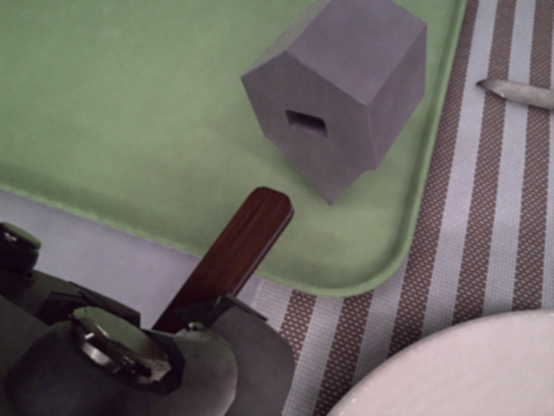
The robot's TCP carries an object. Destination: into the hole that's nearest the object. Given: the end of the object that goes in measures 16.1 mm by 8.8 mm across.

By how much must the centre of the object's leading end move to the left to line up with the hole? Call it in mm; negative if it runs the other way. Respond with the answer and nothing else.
7.6
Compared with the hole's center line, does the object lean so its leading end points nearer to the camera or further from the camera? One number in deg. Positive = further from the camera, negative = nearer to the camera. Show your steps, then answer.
Leading end at (278, 195)
30 mm back along its center line: (227, 266)
If it were straight, that would be at (226, 265)
The difference has a component of 0.2 px nearer to the camera
At about 0.58 px/mm, that's 0.2 / 0.58 = 0.3 mm
Its rear end leans asin(0.3 / 30) = 1° that way, so its leading end points further from the camera
So: 1
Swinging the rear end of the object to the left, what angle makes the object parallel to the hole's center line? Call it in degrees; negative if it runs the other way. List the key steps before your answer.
Leading end at (278, 195)
30 mm back along its center line: (227, 266)
If it were straight, that would be at (226, 265)
The difference has a component of 1.9 px to the right
At about 3.16 px/mm, that's 1.9 / 3.16 = 0.6 mm
Its rear end leans asin(0.6 / 30) = 1° that way, so its leading end points to the left
So: 1
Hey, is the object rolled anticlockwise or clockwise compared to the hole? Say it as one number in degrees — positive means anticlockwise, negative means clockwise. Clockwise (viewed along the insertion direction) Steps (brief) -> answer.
Across its leading end, its midline runs from (263, 189) to (294, 201)
Matched to the hole, that would run from (263, 189) to (294, 201)
So it's rolled about 0°
So: 0
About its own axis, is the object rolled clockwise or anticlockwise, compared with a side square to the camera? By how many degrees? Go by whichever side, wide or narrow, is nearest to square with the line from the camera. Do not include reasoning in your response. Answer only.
anticlockwise, 34°
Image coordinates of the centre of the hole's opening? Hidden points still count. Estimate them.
(306, 123)
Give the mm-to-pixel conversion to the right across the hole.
2.7
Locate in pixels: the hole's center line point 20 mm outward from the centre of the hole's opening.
(276, 162)
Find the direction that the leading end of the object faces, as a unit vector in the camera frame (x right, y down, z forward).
[0.54, -0.76, 0.37]
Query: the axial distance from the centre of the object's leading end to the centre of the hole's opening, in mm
29.6 mm
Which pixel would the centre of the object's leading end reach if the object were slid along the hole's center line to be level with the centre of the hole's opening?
(322, 136)
